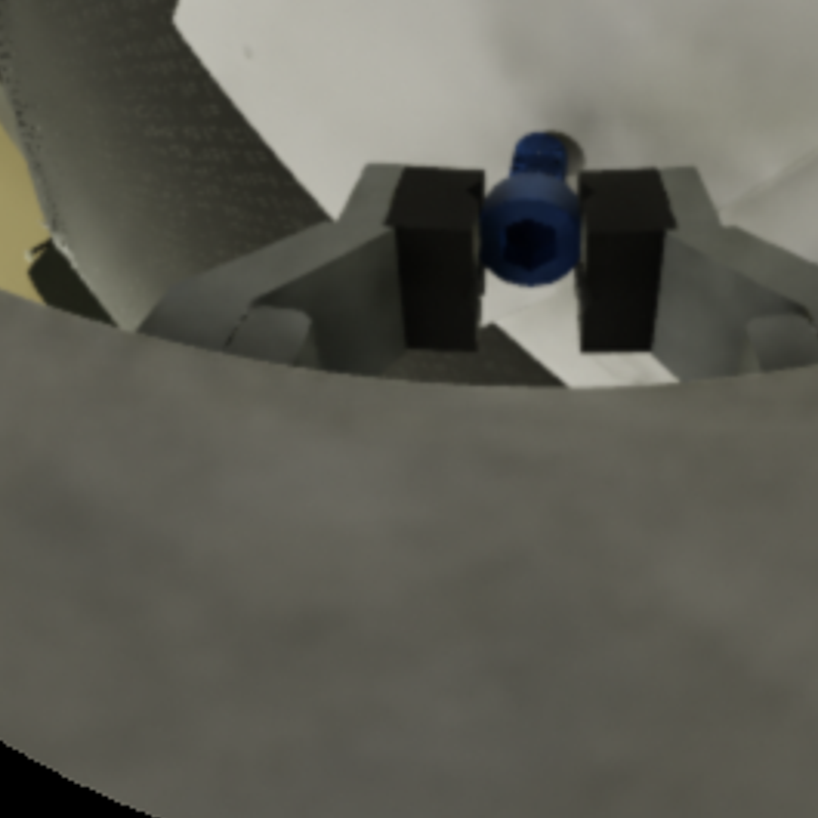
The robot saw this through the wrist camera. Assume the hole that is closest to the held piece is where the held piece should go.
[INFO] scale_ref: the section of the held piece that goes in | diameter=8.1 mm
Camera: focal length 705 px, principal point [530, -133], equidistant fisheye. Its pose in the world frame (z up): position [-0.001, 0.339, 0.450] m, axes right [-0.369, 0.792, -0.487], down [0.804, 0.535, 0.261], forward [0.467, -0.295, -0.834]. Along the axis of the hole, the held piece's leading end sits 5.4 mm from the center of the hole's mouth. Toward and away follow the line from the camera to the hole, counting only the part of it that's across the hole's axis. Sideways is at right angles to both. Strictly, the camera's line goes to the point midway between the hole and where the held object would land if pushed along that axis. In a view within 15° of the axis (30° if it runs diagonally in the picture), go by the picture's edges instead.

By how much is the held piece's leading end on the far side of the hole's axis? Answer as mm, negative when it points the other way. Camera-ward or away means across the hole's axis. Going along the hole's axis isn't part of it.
-3.1

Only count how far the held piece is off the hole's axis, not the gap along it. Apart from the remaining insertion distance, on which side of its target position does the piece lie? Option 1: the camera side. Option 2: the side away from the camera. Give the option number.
1

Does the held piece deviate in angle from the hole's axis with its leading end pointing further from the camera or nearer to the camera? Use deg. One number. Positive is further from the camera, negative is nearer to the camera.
28

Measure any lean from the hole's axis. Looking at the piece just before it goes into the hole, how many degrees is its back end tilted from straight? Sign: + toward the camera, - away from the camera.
+28°

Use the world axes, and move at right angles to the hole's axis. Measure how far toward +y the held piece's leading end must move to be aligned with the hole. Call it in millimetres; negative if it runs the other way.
2.1

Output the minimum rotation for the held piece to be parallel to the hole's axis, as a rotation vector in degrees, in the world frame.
[14, 27, 0]

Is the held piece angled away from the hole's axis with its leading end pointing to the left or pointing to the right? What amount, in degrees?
left, 13 degrees

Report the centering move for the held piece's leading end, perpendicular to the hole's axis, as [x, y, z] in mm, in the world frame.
[3.2, 2.1, 0.0]

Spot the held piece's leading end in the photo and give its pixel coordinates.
[540, 155]

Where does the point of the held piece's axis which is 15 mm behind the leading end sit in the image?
[534, 197]

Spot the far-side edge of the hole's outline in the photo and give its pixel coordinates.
[547, 168]

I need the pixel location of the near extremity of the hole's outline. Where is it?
[571, 139]

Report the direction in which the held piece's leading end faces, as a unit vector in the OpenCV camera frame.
[0.06, 0.01, 1.00]

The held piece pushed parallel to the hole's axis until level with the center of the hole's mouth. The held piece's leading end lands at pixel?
[556, 135]
